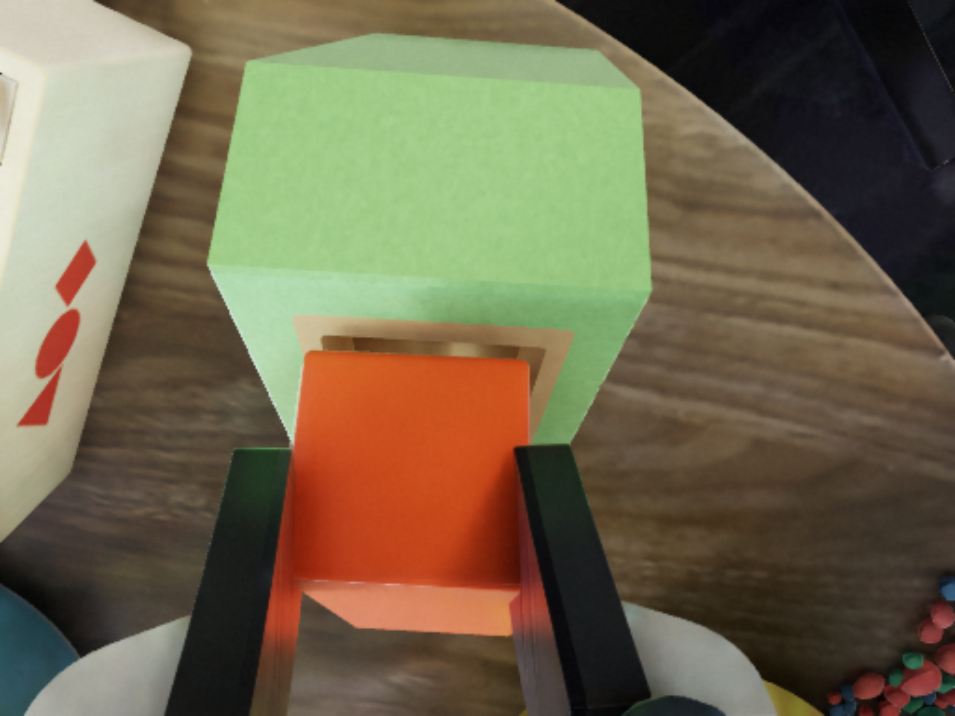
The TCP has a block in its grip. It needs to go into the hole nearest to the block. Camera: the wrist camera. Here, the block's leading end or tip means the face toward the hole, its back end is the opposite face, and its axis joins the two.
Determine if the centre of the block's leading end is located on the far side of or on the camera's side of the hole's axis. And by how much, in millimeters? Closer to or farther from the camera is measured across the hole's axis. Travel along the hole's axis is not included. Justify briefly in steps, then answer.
Leading end at (430, 426), hole at (431, 417)
Gap along the axis ≈ 2.9 mm
Pushed straight in, it lands at (431, 409)
Its miss has a component of 7.3 px towards the camera
Scale that way ≈ 2.06 px/mm
Offset = 7.3 / 2.06 = 3.5 mm
=> camera's side, 3.5 mm

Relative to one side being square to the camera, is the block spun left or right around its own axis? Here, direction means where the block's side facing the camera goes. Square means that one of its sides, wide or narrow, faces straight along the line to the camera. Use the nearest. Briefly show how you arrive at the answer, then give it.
Across its leading end, its midline runs from (341, 422) to (521, 431)
Square to the camera, that would run from (340, 419) to (520, 433)
So it's rolled about 5° left
=> left

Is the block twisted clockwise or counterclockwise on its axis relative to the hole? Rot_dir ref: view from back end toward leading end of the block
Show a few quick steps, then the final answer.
Across its leading end, its midline runs from (341, 422) to (521, 431)
Matched to the hole, that would run from (340, 420) to (520, 433)
So it's rolled about 4° counterclockwise
=> counterclockwise

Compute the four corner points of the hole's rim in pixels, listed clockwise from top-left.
(318, 334), (547, 347), (505, 471), (353, 463)

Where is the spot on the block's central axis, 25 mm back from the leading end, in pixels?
(418, 585)

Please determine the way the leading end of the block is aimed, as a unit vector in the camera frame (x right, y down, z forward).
[0.05, -0.92, 0.40]

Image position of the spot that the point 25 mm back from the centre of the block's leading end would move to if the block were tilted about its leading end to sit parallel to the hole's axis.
(421, 585)
